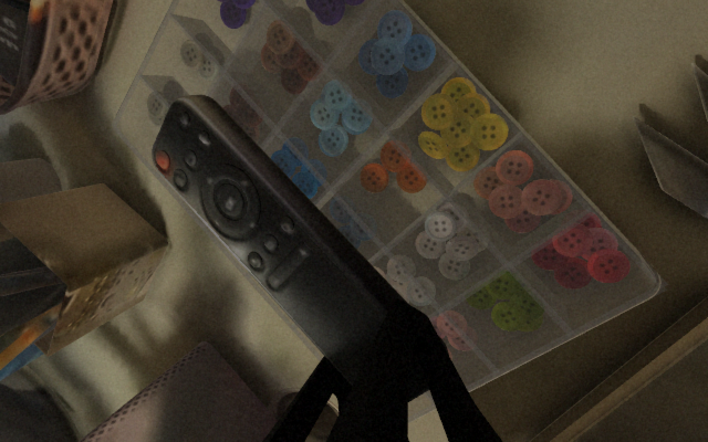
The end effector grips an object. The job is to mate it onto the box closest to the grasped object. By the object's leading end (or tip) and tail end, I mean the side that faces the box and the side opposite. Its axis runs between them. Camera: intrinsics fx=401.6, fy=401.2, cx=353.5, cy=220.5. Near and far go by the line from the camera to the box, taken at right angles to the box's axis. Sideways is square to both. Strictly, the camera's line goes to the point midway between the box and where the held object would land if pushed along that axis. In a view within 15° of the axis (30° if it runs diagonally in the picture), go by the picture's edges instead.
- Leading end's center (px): x=302, y=245
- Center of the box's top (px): x=329, y=190
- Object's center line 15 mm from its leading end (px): x=281, y=260
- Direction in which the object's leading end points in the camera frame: [0.42, -0.32, 0.85]
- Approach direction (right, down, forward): [0.37, -0.30, 0.88]
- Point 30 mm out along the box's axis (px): x=288, y=212
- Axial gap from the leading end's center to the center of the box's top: 4.1 mm
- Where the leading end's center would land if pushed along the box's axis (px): x=307, y=241
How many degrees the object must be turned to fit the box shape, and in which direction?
2° clockwise
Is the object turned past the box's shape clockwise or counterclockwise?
counterclockwise
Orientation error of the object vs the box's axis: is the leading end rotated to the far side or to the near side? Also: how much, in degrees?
Near side, 4 degrees
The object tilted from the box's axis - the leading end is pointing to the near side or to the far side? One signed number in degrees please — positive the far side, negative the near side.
-4
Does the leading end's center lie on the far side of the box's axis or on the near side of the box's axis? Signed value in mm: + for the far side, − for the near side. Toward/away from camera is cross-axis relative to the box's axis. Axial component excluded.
21.5
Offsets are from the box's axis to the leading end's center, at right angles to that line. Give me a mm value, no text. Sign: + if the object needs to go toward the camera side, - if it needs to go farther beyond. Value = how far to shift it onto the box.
21.5
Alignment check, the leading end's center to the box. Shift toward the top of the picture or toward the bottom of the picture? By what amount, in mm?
Up, 12.5 mm
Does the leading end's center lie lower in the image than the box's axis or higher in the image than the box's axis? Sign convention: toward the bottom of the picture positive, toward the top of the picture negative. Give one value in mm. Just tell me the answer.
12.5
